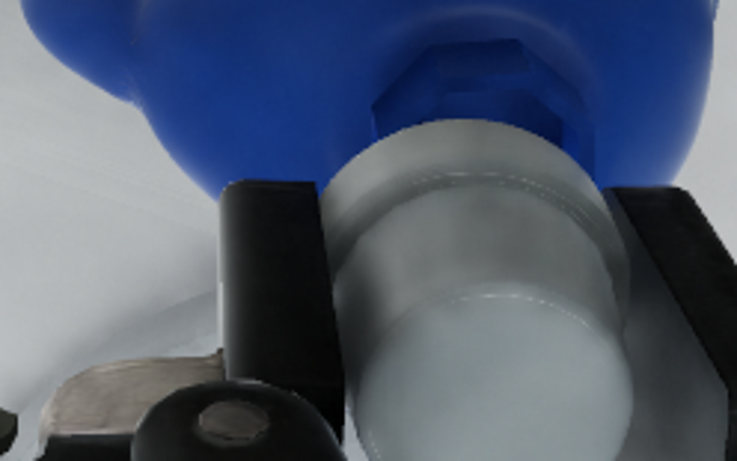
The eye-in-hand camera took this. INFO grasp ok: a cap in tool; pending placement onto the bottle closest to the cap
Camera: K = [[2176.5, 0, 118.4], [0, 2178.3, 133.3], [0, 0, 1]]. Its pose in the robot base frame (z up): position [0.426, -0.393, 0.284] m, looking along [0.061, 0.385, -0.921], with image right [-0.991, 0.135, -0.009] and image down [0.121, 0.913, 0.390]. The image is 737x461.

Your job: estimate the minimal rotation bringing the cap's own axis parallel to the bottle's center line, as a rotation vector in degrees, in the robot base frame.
[-1, -1, 0]

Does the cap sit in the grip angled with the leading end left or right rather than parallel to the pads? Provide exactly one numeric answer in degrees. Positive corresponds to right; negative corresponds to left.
2

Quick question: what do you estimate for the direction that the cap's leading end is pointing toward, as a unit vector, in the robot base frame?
[-0.02, 0.03, -1.00]

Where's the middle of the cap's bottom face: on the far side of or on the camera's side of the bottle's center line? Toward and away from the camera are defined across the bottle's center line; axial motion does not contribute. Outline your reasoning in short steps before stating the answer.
Leading end at (456, 264), bottle at (488, 174)
Gap along the axis ≈ 18.5 mm
Pushed straight on, it lands at (427, 169)
Its miss has a component of 23.6 px towards the camera
Scale that way ≈ 10.49 px/mm
Offset = 23.6 / 10.49 = 2.2 mm
So: camera's side

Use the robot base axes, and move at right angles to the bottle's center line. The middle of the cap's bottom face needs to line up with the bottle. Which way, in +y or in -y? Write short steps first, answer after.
Move right ≈ 4.8 mm, along [-0.98, -0.21, 0.00]
Move away from the camera ≈ 2.3 mm, along [-0.21, 0.98, 0.00]
y: 4.8 × -0.21 + 2.3 × 0.98 = 1.2 mm
So: +y

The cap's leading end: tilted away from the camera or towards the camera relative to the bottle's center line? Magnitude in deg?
away, 2 degrees

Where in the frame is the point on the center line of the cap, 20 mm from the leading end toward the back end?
(486, 386)

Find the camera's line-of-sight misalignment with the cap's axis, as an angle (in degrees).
26 degrees
